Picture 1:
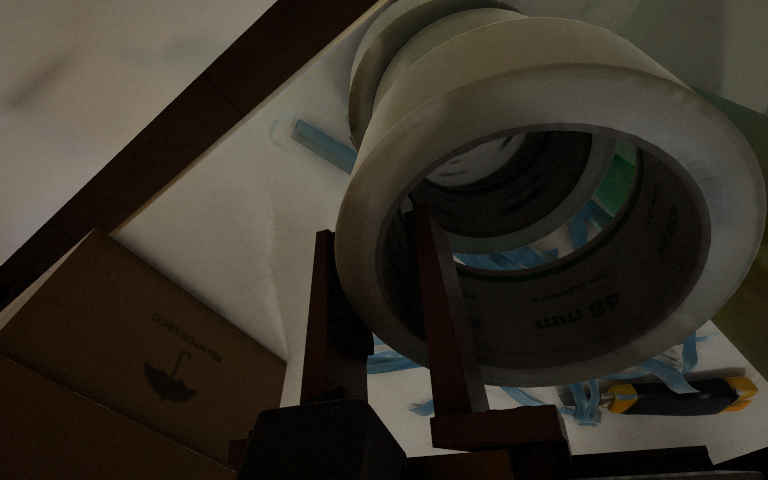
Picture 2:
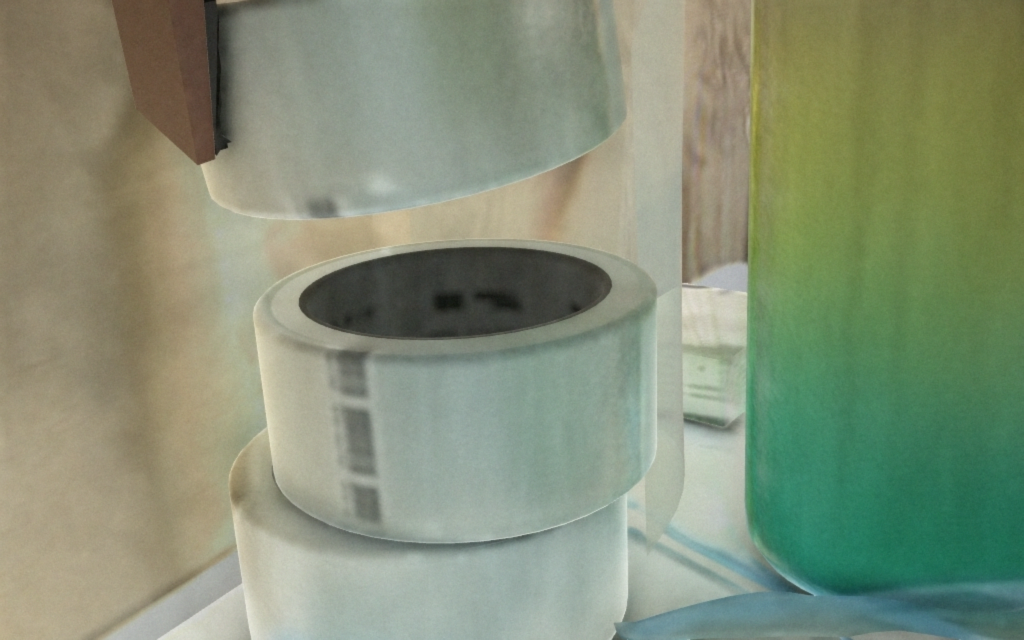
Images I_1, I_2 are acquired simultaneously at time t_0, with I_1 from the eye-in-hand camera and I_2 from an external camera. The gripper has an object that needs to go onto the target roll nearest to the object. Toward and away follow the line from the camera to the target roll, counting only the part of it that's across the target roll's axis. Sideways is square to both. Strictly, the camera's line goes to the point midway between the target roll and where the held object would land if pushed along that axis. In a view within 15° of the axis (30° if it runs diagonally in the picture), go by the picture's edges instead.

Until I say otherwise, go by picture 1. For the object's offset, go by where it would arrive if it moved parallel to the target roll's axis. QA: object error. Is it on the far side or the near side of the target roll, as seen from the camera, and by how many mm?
Near side, 9 mm
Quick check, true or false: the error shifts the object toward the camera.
True
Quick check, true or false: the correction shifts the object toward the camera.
False
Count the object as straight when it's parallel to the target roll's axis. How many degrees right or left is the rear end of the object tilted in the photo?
9° left.
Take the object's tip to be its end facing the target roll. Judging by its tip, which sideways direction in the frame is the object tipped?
Right
